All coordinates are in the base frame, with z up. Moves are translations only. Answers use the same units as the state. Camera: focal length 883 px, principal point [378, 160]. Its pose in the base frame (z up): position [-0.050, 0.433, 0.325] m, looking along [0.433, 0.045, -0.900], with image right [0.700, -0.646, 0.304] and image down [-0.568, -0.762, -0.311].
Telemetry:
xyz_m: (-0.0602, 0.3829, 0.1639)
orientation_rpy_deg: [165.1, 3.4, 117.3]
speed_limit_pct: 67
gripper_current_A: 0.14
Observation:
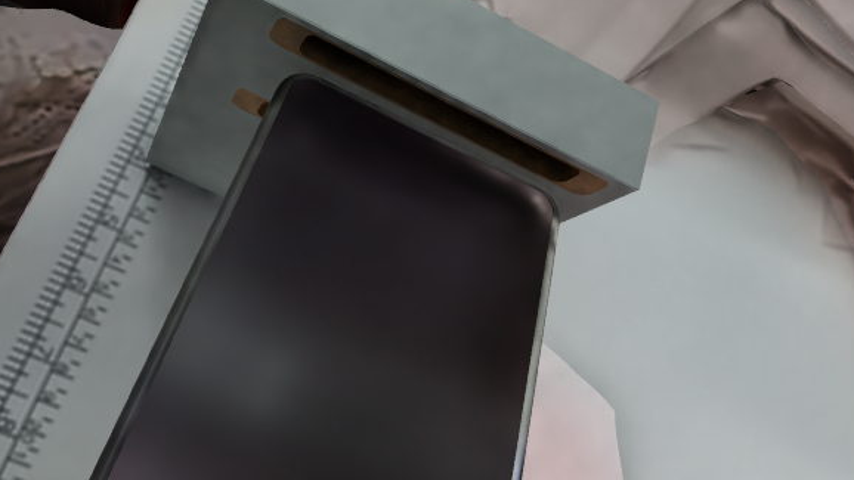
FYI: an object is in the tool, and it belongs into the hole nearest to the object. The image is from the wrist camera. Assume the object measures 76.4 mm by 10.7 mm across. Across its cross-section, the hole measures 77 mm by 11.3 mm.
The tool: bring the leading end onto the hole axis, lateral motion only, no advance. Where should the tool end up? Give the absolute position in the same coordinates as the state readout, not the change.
(-0.0597, 0.3819, 0.1679)
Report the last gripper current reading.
0.14 A
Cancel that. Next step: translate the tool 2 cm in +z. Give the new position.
(-0.0602, 0.3829, 0.1839)
